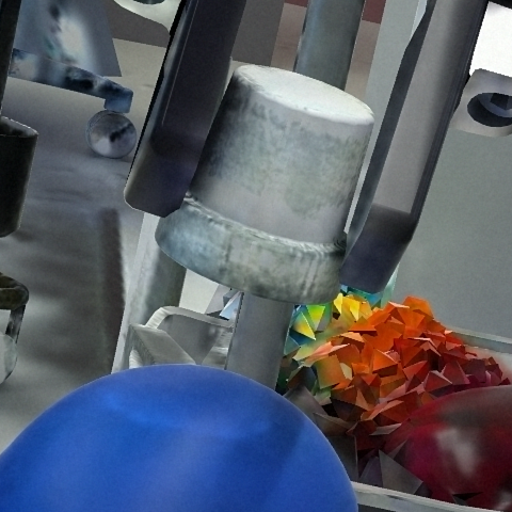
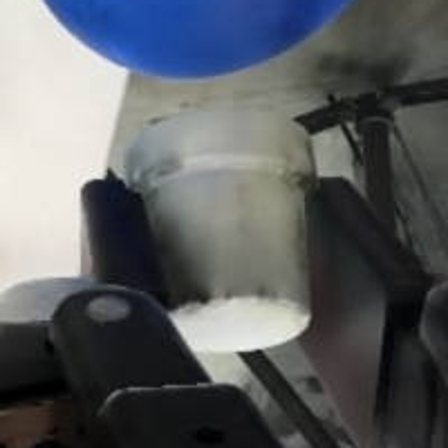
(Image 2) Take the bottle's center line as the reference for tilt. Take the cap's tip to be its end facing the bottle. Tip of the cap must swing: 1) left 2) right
2
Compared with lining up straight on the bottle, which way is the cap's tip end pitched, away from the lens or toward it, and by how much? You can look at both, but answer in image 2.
Toward the lens, 6°
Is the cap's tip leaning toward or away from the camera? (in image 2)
It's leaning toward the camera.
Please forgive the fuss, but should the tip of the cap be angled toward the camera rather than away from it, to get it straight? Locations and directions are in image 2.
No
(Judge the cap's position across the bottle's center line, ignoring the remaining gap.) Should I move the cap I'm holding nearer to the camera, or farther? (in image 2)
I should move it nearer.
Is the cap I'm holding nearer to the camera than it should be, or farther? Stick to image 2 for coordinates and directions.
It's farther than it should be.
